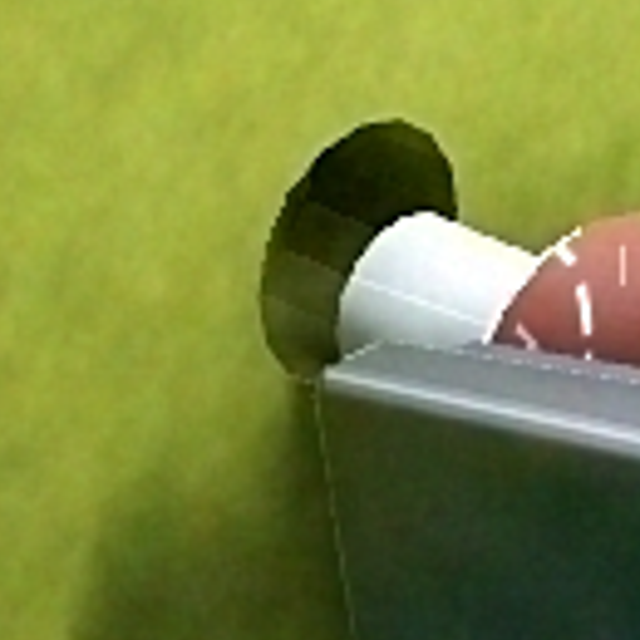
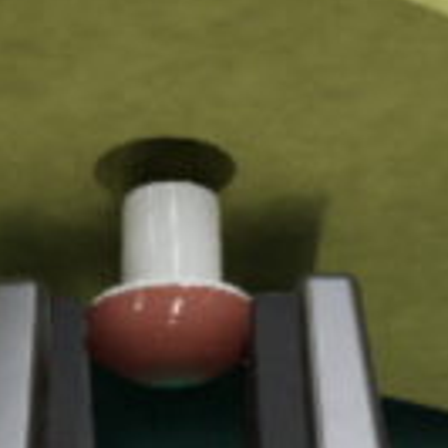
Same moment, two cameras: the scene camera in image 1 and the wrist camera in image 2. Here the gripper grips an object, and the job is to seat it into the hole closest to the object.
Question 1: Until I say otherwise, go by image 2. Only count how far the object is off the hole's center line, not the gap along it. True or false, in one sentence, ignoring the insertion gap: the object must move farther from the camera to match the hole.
False, it must not move farther from the camera.
